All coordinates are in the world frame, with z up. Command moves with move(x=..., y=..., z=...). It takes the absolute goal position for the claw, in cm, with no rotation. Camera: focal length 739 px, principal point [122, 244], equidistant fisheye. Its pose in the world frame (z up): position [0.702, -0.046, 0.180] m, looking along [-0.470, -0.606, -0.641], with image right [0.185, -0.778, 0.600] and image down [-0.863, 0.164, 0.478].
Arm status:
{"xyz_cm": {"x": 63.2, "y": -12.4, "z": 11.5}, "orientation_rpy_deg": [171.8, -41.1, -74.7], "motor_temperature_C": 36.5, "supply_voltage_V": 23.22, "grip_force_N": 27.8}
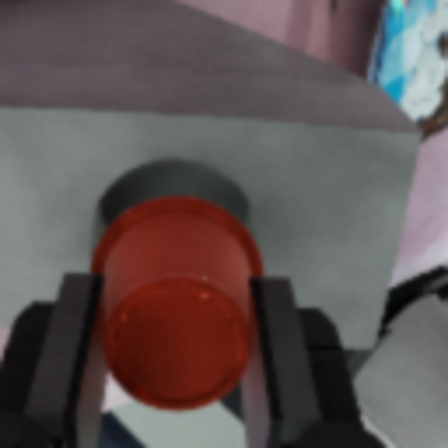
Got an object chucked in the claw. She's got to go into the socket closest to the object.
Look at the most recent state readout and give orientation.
[171.8, -41.1, -74.7]

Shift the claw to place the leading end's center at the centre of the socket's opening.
move(x=63.2, y=-13.4, z=10.3)
